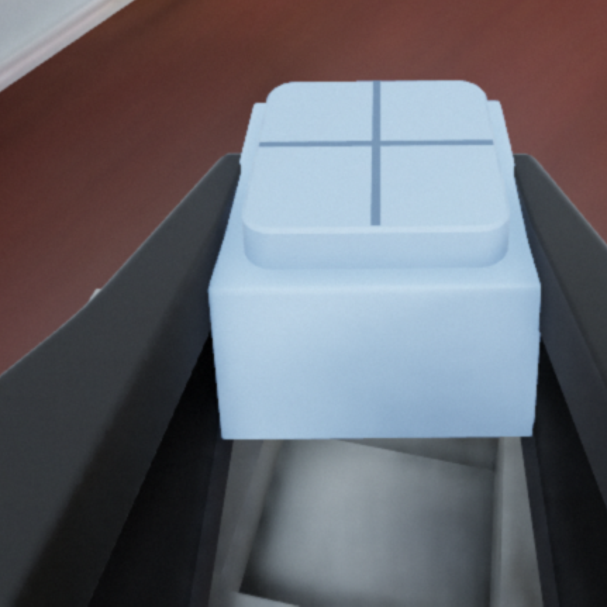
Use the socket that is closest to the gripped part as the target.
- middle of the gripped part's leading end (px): (378, 314)
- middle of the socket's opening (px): (378, 482)
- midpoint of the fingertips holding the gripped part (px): (378, 191)
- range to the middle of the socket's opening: 13.7 cm
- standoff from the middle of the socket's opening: 29.7 mm
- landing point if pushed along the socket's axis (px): (362, 496)
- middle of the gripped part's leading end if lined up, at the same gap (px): (394, 303)
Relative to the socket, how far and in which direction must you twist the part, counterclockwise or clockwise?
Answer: Twist it 9° clockwise.
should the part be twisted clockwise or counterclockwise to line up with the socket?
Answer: clockwise
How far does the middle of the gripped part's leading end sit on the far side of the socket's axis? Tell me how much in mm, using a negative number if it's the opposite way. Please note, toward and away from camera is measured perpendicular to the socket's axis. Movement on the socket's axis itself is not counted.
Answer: -2.1
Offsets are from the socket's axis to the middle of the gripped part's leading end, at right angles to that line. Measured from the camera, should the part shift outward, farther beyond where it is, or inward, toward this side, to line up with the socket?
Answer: Outward
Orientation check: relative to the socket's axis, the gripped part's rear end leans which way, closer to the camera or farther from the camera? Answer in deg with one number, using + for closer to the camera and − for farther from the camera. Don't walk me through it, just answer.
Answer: 1
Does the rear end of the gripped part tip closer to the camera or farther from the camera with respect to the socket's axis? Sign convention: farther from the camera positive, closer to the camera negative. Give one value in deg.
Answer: -1
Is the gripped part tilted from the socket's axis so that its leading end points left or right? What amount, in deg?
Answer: right, 4°
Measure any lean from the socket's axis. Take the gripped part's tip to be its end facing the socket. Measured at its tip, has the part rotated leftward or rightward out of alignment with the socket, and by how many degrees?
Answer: Rightward, 4°
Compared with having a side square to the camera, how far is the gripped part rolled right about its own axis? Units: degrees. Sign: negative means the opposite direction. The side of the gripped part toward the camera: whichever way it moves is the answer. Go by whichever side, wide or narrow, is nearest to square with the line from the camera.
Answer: -1
